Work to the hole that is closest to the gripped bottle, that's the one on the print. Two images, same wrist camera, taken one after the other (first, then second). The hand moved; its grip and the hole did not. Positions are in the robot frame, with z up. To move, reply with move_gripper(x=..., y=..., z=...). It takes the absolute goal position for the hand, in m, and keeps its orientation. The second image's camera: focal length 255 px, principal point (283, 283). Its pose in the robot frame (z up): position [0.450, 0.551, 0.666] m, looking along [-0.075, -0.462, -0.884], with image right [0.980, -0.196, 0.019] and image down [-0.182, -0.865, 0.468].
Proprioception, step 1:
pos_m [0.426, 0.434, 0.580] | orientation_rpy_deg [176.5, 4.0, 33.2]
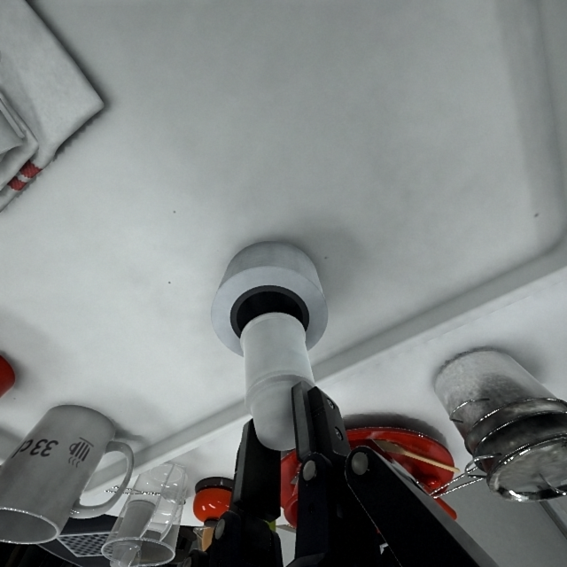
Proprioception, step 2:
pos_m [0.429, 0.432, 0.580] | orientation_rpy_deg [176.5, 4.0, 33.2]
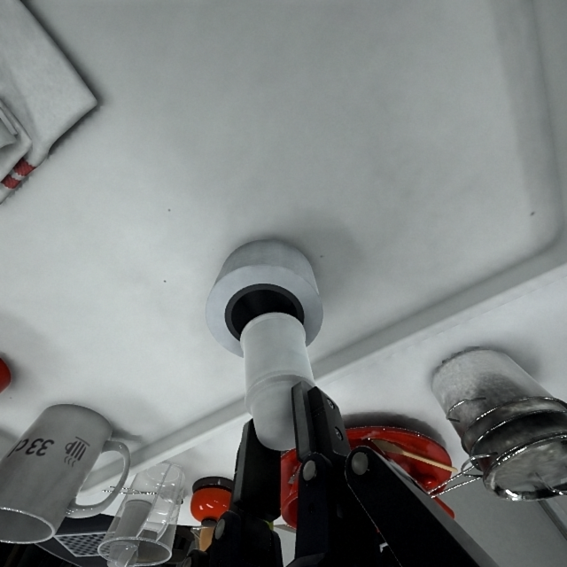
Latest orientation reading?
[176.5, 4.0, 33.2]
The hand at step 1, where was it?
[0.426, 0.434, 0.580]
